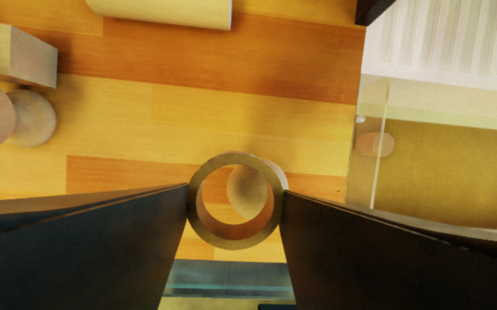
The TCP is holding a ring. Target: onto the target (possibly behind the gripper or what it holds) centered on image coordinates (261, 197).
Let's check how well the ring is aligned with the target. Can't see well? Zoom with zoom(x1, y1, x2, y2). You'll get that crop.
zoom(170, 130, 310, 270)
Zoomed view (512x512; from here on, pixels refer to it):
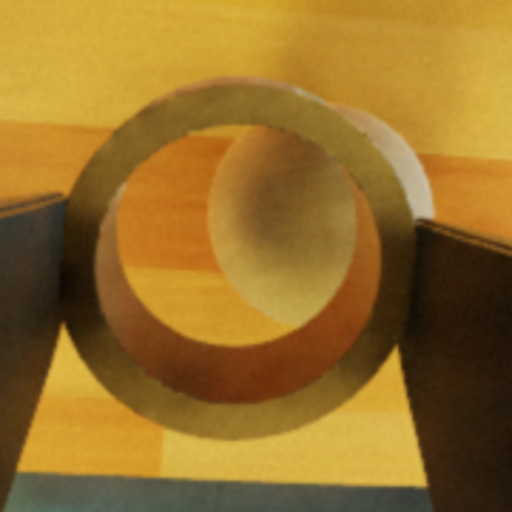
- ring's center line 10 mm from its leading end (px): (239, 251)
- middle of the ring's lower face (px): (238, 229)
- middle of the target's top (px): (334, 245)
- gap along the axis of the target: 14 mm
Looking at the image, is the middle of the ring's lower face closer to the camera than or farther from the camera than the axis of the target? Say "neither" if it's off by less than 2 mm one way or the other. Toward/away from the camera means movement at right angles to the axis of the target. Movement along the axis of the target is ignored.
closer
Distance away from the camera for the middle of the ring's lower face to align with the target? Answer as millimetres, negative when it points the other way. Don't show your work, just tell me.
10
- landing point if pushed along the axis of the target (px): (237, 204)
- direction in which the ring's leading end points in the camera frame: [-0.08, -0.08, 0.99]
